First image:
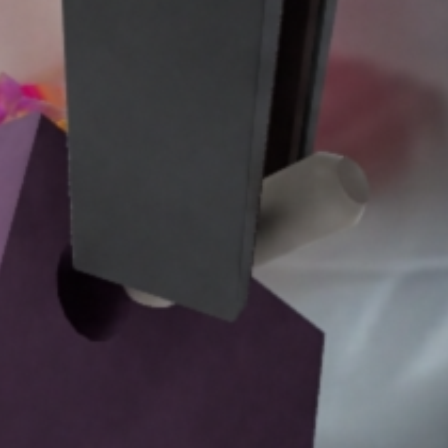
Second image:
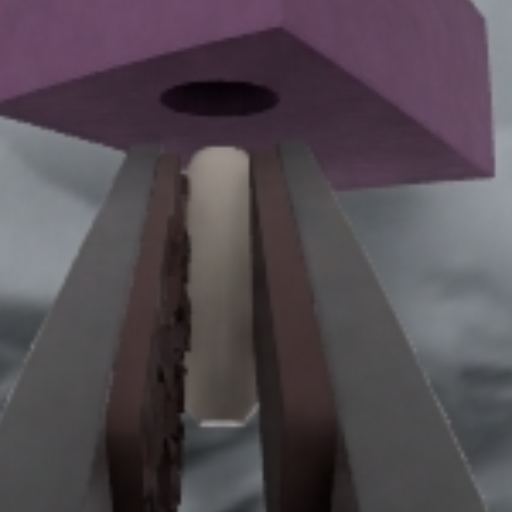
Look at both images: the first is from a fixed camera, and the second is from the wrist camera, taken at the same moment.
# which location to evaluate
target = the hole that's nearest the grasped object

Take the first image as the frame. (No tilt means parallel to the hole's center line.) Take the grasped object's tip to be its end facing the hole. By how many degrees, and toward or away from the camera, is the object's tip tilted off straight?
5 degrees, away from the camera.
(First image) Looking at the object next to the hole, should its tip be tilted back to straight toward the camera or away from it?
Its tip should be tilted back toward the camera.
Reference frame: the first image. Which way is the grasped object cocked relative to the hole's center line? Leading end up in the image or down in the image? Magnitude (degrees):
11° down
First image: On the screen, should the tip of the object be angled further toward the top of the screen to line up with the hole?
Yes
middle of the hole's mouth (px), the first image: (95,287)
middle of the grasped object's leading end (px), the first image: (137,280)
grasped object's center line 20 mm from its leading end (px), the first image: (257,225)
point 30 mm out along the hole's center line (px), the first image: (295,250)
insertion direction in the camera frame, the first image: [-0.66, 0.16, 0.73]
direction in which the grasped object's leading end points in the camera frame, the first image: [-0.56, 0.33, 0.76]
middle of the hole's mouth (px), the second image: (219,99)
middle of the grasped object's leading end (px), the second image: (221,154)
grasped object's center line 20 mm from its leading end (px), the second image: (221,313)
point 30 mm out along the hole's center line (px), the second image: (218,343)
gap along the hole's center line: 7.0 mm
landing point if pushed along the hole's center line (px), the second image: (221,100)
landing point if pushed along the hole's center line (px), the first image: (97,287)
